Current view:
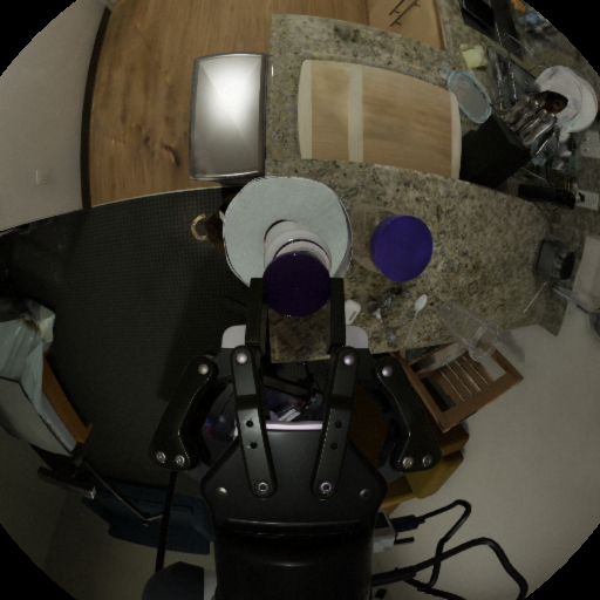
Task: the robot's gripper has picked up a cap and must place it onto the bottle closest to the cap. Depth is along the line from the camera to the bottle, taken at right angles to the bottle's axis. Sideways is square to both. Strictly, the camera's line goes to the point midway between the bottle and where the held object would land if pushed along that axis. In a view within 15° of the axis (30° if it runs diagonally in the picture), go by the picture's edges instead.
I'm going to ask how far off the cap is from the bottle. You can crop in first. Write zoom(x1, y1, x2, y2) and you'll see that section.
zoom(240, 230, 360, 350)
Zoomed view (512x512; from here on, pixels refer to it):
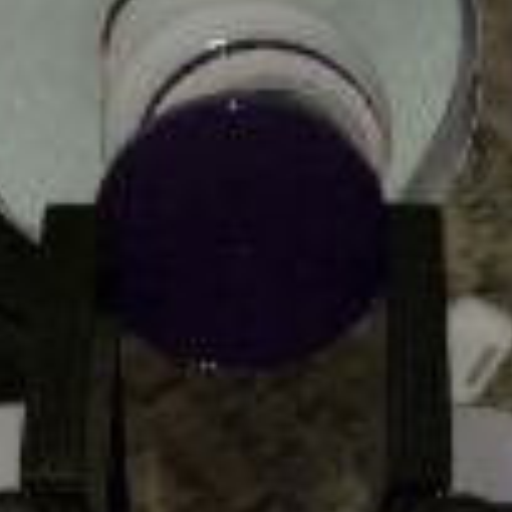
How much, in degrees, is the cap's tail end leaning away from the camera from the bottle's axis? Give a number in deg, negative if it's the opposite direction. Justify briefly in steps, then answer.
Leading end at [240, 230]
10 mm back along its center line: [239, 263]
If it were straight, that would be at [250, 258]
The difference has a component of 0.8 px farther from the camera
At about 7.6 px/mm, that's 0.8 / 7.6 = 0.1 mm
Its tail end leans asin(0.1 / 10) = 1° that way, so its leading end points closer to the camera
So: +1
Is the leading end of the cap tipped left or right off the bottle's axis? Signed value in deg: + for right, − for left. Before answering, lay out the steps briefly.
Leading end at [240, 230]
10 mm back along its center line: [239, 263]
If it were straight, that would be at [250, 258]
The difference has a component of 12.3 px left
At about 8.31 px/mm, that's 12.3 / 8.31 = 1.5 mm
Its tail end leans asin(1.5 / 10) = 9° that way, so its leading end points right
So: +9
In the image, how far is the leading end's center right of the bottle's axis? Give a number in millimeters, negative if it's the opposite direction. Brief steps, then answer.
Leading end at [240, 230], bottle at [268, 181]
Gap along the axis ≈ 19.8 mm
Pushed straight on, it lands at [223, 183]
Its miss has a component of 42.7 px left
Scale that way ≈ 6.87 px/mm
Offset = 42.7 / 6.87 = 6.2 mm
So: -6.2
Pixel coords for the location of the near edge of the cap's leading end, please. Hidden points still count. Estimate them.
[181, 100]
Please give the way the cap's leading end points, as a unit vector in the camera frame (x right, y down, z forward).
[-0.01, -0.46, 0.89]
